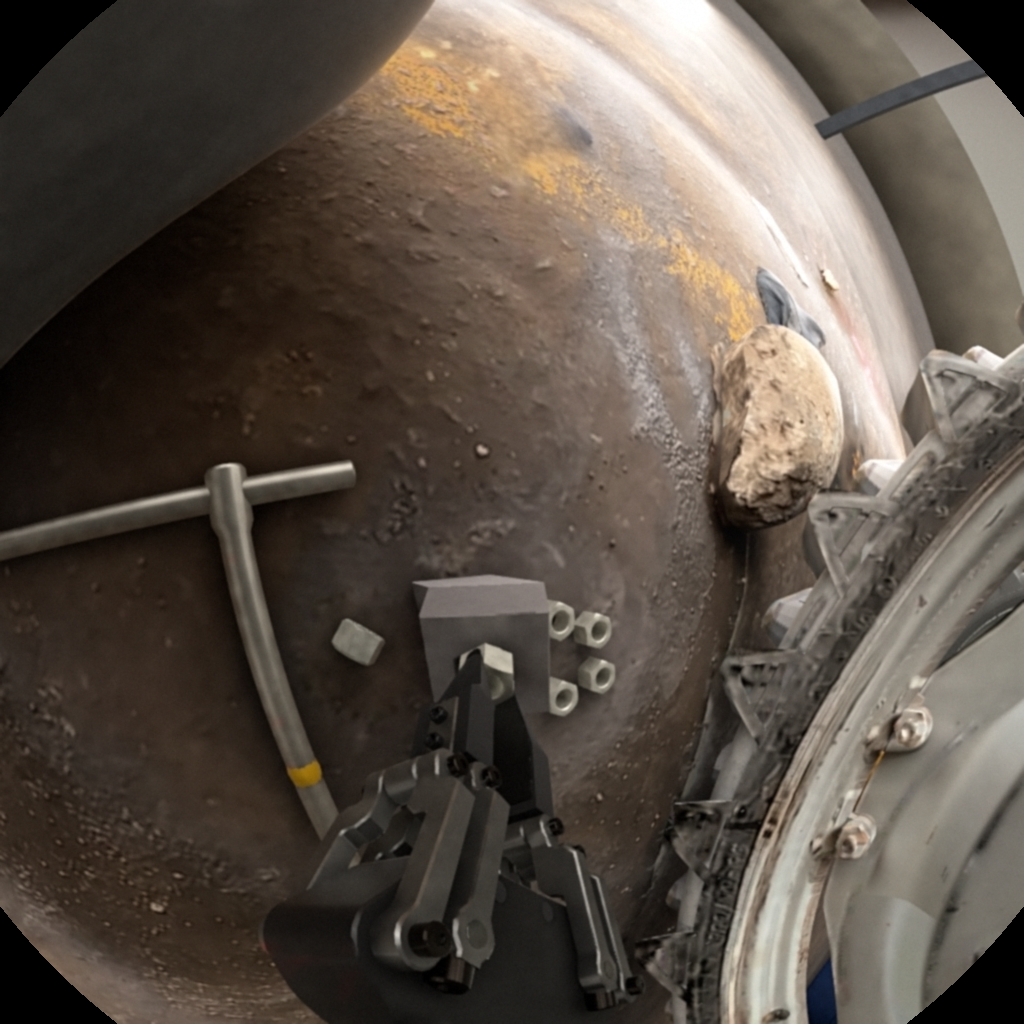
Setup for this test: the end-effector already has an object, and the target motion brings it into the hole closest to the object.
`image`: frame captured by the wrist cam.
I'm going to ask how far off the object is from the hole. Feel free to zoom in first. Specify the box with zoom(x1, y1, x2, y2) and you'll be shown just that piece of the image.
zoom(420, 580, 560, 720)
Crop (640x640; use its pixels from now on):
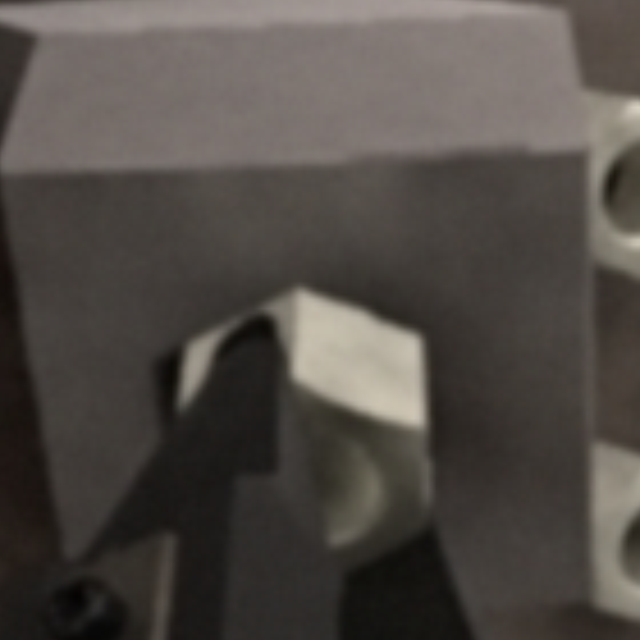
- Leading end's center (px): x=309, y=382
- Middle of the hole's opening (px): x=278, y=413
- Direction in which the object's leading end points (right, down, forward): [-0.01, -0.35, 0.94]
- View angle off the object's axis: 39.8°
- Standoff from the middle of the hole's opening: 6 mm
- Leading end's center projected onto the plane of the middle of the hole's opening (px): x=311, y=344
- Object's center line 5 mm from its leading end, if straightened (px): x=307, y=417

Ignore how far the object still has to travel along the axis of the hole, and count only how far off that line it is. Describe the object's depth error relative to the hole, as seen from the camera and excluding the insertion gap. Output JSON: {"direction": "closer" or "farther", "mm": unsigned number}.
{"direction": "closer", "mm": 8}

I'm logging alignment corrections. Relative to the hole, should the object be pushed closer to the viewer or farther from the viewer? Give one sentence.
It should be pushed farther from the viewer.

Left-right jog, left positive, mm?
3 mm

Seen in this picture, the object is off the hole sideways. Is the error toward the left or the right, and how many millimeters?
Toward the right, 3 mm

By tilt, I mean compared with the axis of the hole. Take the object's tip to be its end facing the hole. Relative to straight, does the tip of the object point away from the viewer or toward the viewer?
toward

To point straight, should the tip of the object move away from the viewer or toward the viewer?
away
